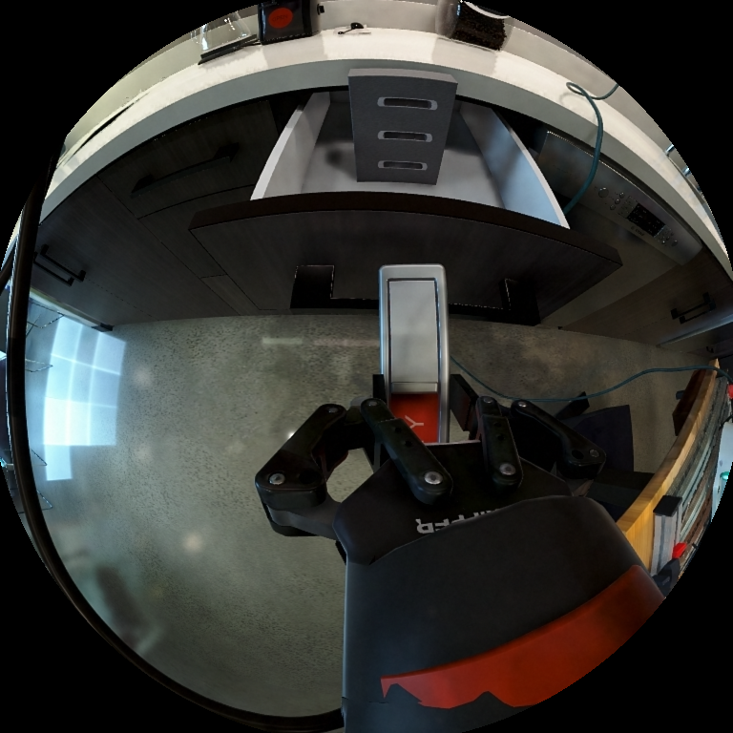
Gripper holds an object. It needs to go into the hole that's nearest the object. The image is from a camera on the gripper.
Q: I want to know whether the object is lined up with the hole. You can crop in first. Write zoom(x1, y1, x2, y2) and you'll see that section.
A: zoom(210, 20, 640, 450)
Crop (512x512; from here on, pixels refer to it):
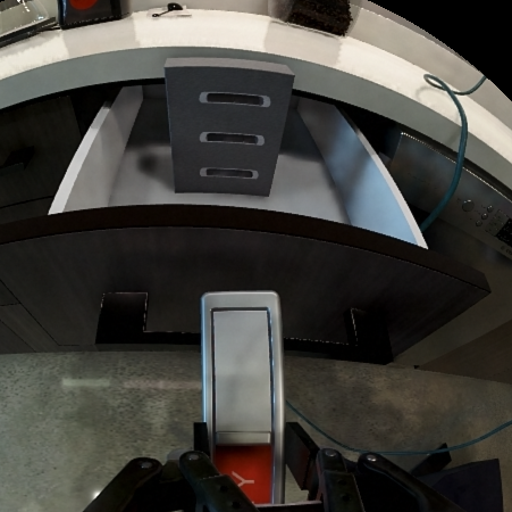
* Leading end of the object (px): (239, 291)
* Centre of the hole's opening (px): (232, 138)
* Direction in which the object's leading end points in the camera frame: [-0.01, -1.00, 0.02]
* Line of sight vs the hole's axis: 28°
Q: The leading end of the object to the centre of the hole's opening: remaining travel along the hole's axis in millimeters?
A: Can't tell exactly at this size: probably 167 to 202 mm. A closer look would settle it.
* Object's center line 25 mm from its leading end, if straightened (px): (241, 328)
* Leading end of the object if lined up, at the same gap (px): (252, 292)
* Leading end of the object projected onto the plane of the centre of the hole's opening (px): (224, 137)
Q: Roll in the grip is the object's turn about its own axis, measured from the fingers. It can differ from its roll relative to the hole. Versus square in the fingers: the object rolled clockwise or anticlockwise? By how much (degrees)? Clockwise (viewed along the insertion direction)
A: Anticlockwise, 9°
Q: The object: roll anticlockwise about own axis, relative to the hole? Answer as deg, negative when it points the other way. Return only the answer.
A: 7
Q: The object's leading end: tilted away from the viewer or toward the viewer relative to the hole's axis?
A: Toward
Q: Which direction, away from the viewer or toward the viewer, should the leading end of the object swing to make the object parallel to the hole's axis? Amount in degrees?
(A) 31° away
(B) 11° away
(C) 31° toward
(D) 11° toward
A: B
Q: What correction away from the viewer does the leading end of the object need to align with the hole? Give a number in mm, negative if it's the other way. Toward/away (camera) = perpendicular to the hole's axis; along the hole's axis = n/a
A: 2
